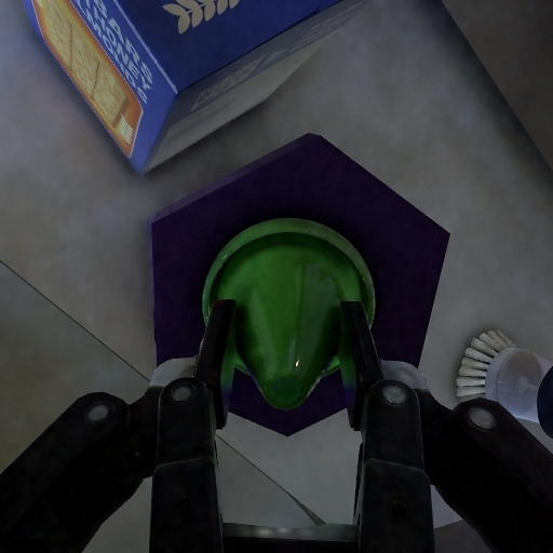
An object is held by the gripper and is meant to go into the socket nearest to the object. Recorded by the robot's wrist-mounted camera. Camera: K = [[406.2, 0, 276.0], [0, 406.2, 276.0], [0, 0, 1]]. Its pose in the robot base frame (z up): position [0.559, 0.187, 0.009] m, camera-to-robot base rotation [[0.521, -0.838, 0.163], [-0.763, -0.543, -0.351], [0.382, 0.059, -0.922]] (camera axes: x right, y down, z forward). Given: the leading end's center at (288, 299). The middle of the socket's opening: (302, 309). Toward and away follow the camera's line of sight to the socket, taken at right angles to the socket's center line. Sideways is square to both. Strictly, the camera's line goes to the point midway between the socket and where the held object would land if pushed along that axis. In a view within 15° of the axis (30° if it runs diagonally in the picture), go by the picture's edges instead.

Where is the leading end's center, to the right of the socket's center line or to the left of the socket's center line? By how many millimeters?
left, 3.7 mm
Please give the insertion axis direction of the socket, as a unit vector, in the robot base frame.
[0.38, 0.00, -0.92]
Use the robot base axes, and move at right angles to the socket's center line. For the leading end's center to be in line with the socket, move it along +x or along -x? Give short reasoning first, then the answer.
Move right ≈ 3.7 mm, along [0.82, -0.47, 0.34]
Move to the far side ≈ 12.1 mm, along [-0.43, -0.88, -0.18]
x: 3.7 × 0.82 + 12.1 × -0.43 = -2.2 mm
Final answer: -x
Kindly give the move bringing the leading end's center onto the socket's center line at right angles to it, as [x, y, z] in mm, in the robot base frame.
[-2.2, -12.5, -0.9]
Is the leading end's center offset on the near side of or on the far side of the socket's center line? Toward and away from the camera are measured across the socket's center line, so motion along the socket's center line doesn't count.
near side
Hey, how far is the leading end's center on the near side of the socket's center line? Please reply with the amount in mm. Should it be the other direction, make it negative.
12.1
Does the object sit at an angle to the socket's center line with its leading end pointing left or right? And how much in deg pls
right, 8°
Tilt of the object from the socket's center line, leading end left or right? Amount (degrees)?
right, 8°
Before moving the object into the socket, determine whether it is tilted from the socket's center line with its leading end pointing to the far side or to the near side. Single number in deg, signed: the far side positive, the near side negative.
9
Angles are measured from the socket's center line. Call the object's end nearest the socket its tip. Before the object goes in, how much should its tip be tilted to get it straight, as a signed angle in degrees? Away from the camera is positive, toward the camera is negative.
-9°
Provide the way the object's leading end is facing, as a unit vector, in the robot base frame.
[0.42, -0.20, -0.88]
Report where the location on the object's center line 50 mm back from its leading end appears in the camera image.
(287, 357)
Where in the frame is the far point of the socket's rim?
(329, 370)
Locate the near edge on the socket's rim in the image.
(269, 236)
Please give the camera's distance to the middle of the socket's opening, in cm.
18.7 cm
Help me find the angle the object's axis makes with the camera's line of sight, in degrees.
21°
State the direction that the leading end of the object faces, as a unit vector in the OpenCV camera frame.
[0.04, -0.30, 0.95]
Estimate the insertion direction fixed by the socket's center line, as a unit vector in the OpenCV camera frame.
[-0.15, -0.37, 0.91]
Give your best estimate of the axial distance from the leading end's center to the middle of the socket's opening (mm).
9.5 mm
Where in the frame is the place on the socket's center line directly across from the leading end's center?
(306, 318)
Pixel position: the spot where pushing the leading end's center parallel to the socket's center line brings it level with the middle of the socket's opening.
(284, 290)
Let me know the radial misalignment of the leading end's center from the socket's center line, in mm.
12.7 mm
